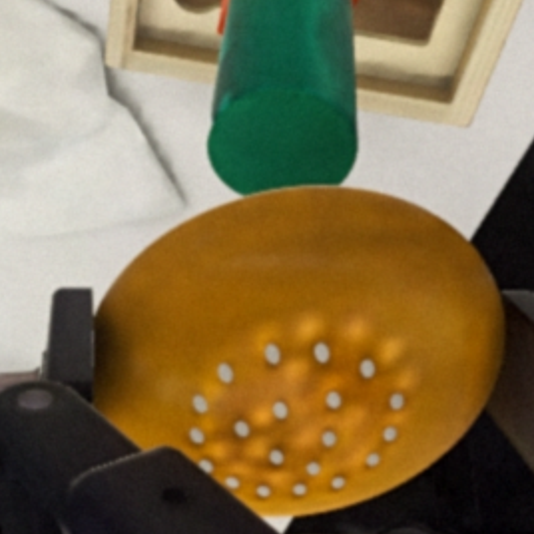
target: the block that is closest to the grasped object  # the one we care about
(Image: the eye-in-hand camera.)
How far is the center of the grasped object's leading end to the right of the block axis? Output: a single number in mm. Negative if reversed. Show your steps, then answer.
Leading end at [286, 347], block at [281, 151]
Gap along the axis ≈ 42.4 mm
Pushed straight on, it lands at [293, 193]
Its miss has a component of 14.0 px right
Scale that way ≈ 4.92 px/mm
Offset = 14.0 / 4.92 = 2.8 mm
Final answer: 2.8
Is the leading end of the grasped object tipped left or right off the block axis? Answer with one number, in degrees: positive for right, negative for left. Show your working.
Leading end at [286, 347]
10 mm back along its center line: [299, 390]
If it were straight, that would be at [284, 393]
The difference has a component of 15.1 px right
At about 6.12 px/mm, that's 15.1 / 6.12 = 2.5 mm
Its tail end leans asin(2.5 / 10) = 14° that way, so its leading end points left
Final answer: -14
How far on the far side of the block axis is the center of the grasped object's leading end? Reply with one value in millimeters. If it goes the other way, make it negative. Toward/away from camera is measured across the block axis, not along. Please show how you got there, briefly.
Leading end at [286, 347], block at [281, 151]
Gap along the axis ≈ 42.4 mm
Pushed straight on, it lands at [293, 193]
Its miss has a component of 40.5 px to the far side
Scale that way ≈ 3.79 px/mm
Offset = 40.5 / 3.79 = 10.7 mm
Final answer: 10.7
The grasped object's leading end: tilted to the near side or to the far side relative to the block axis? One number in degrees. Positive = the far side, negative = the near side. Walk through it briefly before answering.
Leading end at [286, 347]
10 mm back along its center line: [299, 390]
If it were straight, that would be at [284, 393]
The difference has a component of 2.1 px to the near side
At about 3.82 px/mm, that's 2.1 / 3.82 = 0.5 mm
Its tail end leans asin(0.5 / 10) = 3° that way, so its leading end points to the far side
Final answer: 3
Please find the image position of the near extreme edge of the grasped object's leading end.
[292, 182]
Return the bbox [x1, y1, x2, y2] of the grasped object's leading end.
[84, 181, 489, 475]
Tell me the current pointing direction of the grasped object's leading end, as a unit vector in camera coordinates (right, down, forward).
[-0.07, -0.58, 0.81]
